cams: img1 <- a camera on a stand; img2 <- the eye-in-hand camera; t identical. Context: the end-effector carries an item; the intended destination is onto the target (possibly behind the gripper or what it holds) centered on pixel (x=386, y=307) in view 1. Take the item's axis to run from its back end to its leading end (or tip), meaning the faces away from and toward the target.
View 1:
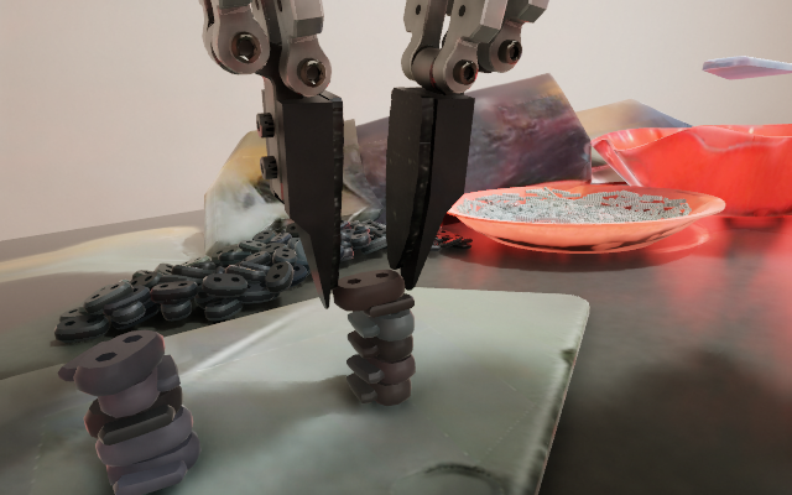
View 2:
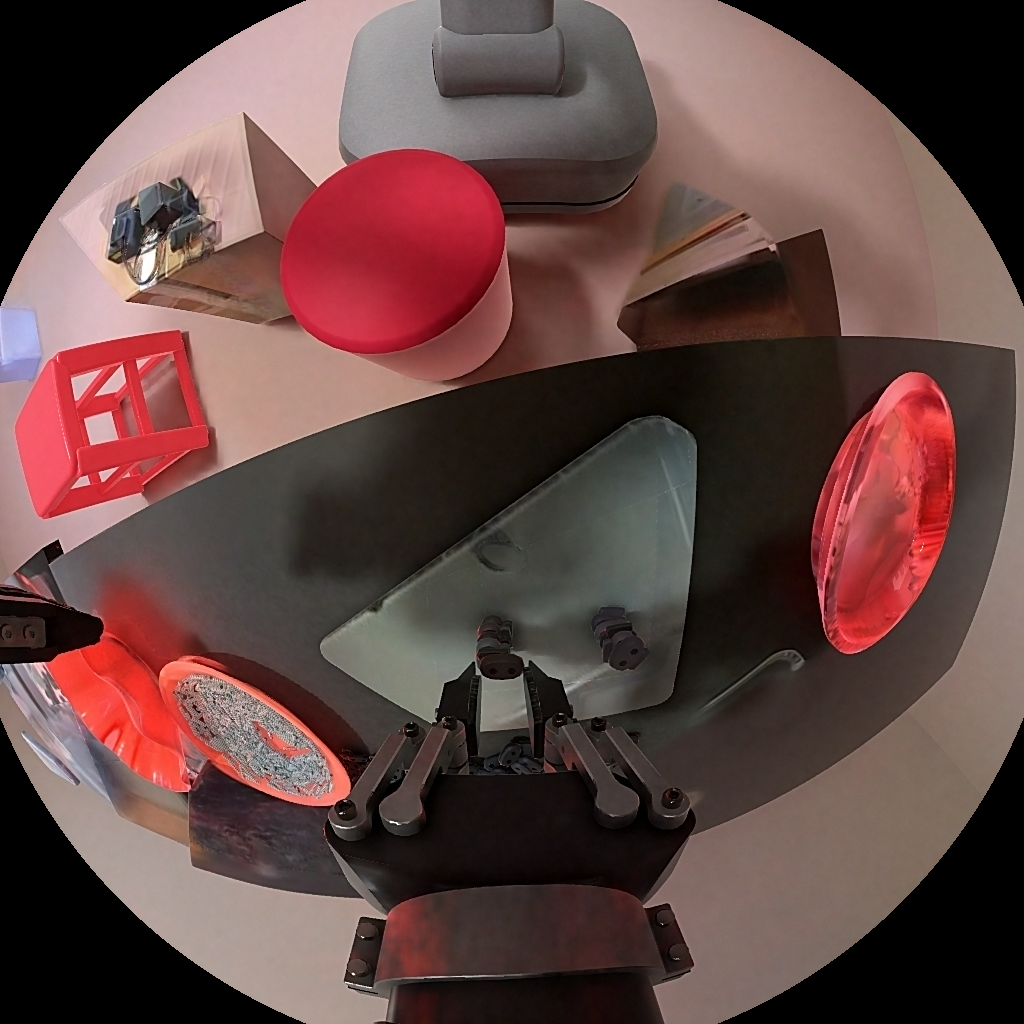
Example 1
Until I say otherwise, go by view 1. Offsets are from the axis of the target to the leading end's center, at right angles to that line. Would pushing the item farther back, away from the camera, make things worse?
No

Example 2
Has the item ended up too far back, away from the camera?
No

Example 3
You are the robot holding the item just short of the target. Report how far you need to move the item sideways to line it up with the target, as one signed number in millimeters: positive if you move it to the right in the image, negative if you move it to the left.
+5.1 mm
